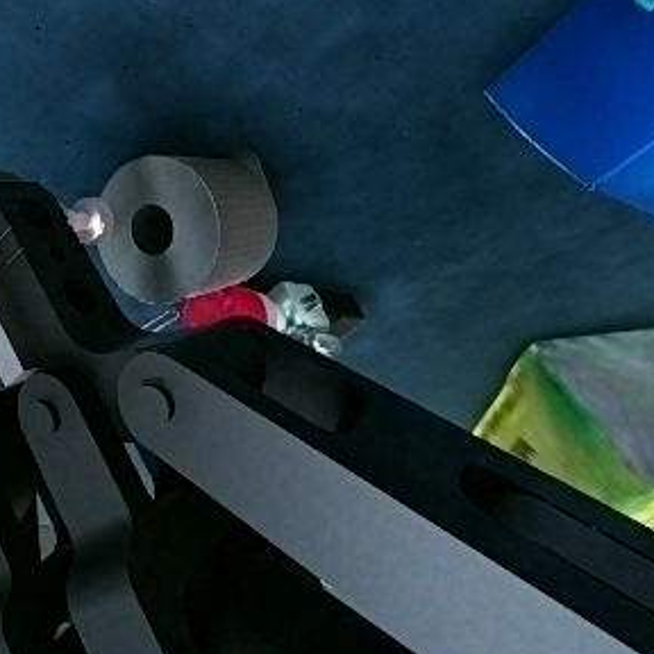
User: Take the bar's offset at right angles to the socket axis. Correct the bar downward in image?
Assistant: Yes
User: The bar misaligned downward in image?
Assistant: No
